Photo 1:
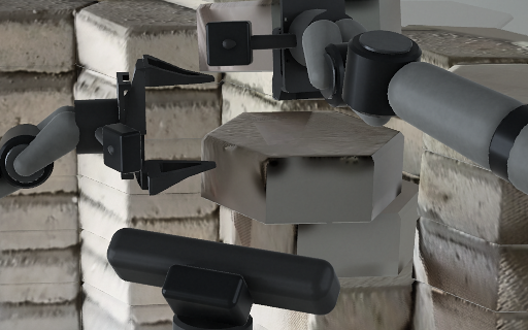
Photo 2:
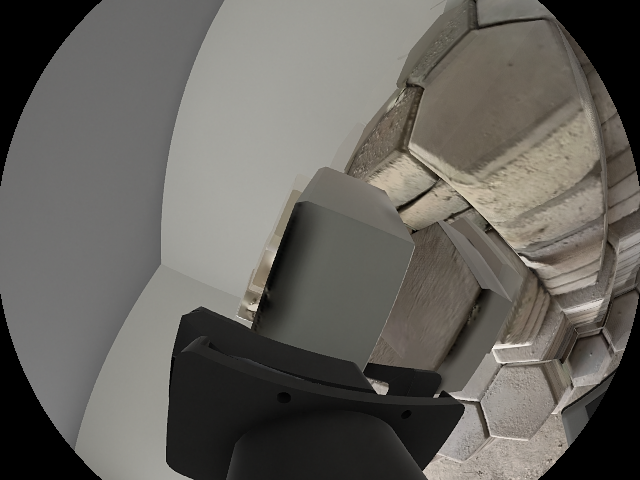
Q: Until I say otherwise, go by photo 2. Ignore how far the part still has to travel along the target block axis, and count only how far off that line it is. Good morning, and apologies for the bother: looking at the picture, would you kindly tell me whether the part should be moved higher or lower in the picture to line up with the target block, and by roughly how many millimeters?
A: Higher, by 10.0 mm

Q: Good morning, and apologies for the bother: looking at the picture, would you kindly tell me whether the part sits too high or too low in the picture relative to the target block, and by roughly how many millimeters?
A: Too low, by 10.0 mm

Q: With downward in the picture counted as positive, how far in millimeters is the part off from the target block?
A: +10.0 mm

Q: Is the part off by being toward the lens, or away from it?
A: Toward the lens, 10.7 mm.

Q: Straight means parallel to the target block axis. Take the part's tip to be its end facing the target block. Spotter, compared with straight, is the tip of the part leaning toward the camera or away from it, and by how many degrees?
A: Toward the camera, 12°
